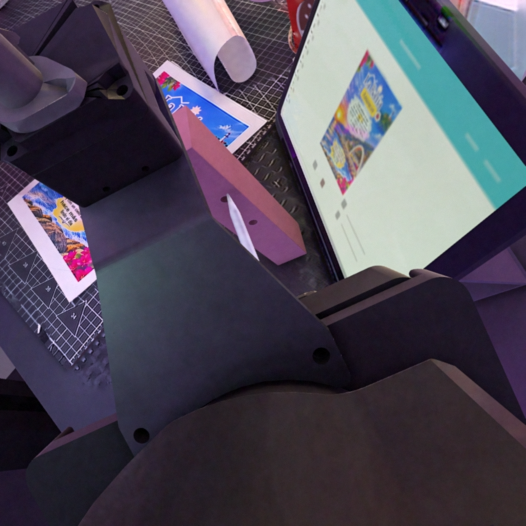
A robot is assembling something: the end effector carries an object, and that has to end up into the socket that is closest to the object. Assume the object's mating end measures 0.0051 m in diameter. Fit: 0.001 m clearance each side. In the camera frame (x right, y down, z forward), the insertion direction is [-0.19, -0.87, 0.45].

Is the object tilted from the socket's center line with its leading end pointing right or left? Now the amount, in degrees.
left, 7.5 degrees
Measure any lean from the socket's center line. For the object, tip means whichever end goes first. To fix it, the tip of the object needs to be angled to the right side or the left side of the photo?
It needs to be angled to the right side.
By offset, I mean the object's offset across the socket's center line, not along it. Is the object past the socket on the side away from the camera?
No
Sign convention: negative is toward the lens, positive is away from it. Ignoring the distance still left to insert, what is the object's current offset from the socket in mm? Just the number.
-9
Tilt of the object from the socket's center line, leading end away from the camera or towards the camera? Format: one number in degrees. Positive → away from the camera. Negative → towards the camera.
8.1
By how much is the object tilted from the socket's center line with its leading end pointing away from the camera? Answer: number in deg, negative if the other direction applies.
8.1
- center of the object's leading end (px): (227, 193)
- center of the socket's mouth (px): (225, 199)
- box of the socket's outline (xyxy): [220, 195, 230, 202]
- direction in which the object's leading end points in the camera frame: [-0.31, -0.77, 0.56]
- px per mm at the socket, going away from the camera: 0.9
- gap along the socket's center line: 3 mm
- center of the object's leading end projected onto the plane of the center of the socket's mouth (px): (226, 190)
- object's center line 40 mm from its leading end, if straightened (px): (237, 246)
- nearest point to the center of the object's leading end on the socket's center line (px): (226, 202)
